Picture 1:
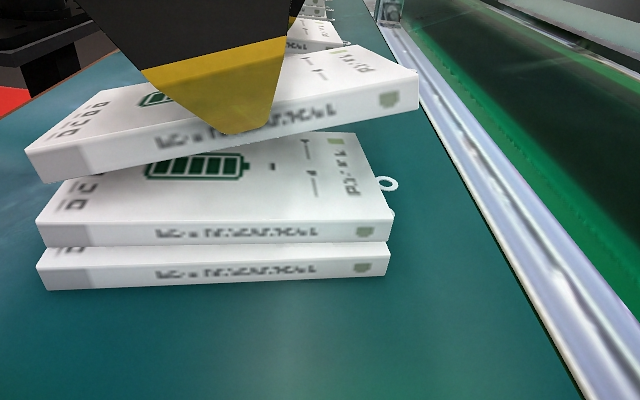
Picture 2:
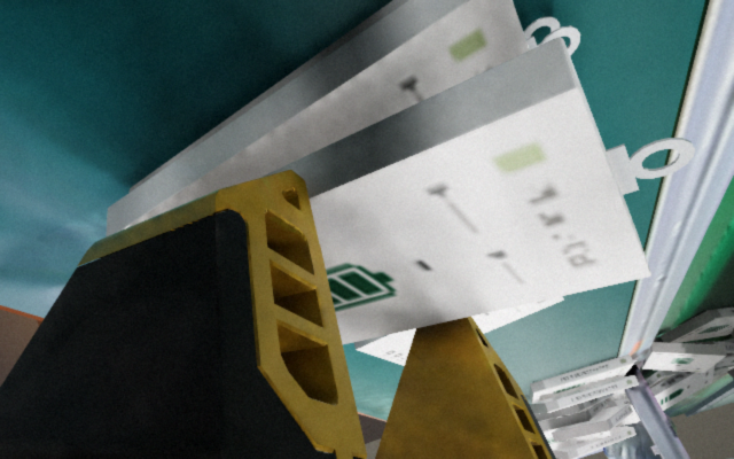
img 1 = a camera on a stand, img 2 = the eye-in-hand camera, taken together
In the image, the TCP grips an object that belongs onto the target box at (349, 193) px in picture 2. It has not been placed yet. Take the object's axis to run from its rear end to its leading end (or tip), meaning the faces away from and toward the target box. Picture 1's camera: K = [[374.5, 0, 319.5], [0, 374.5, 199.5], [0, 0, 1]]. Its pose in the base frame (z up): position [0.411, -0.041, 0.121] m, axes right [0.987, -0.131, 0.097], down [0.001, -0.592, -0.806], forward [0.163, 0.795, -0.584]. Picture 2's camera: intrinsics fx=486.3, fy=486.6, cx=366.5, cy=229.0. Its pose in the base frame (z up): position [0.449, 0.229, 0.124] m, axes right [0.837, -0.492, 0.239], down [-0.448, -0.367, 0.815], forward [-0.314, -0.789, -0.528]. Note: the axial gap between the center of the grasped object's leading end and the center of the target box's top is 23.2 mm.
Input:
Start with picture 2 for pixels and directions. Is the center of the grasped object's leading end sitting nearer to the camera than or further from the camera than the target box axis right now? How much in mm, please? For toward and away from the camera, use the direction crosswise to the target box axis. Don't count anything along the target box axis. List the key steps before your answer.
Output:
Picture 2: leading end at (365, 241), target box at (349, 193)
Picture 1: leading end at (239, 113), target box at (233, 165)
Let g be the gap along the axis, d the offset away from picture 2's camera, and s the offset to the right in picture 2
s ≈ 0.8 mm
In picture 2 it looks 14.6 mm out along the axis: 0.8 g + 0.59 d = 14.6
In picture 1 it looks 22.7 mm out along the axis: 0.86 g - 0.46 d - 0.23 s = 22.7
Solving: g = 23.1 mm, d = -6.6 mm
Answer: Nearer, 6.6 mm
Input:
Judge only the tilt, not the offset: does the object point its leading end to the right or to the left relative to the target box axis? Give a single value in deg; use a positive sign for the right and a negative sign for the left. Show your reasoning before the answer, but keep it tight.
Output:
Leading end at (365, 241)
10 mm back along its center line: (365, 272)
If it were straight, that would be at (374, 271)
The difference has a component of 8.8 px to the left
At about 3.6 px/mm, that's 8.8 / 3.6 = 2.4 mm
Its rear end leans asin(2.4 / 10) = 14° that way, so its leading end points to the right
Answer: 14
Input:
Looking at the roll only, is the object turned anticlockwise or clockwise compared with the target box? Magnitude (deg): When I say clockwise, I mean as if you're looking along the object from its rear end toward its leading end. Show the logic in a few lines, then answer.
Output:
Across its leading end, its midline runs from (211, 294) to (609, 159)
Matched to the target box, that would run from (202, 289) to (612, 169)
So it's rolled about 4° anticlockwise
Answer: Anticlockwise, 4 degrees
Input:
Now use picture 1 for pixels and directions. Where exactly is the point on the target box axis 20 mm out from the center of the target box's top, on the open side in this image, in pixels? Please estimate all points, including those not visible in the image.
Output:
(231, 125)
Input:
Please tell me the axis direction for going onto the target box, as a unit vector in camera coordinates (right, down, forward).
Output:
[-0.10, 0.81, 0.58]
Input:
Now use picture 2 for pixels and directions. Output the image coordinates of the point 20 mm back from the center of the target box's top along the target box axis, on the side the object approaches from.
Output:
(364, 244)
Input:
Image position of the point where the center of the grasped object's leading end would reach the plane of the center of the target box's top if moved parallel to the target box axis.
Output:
(348, 180)
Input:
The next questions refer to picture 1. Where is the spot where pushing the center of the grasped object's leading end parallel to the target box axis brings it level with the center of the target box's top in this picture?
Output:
(241, 159)
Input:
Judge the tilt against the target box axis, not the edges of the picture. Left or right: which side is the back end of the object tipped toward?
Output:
Left
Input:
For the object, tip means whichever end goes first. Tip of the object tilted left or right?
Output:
Right
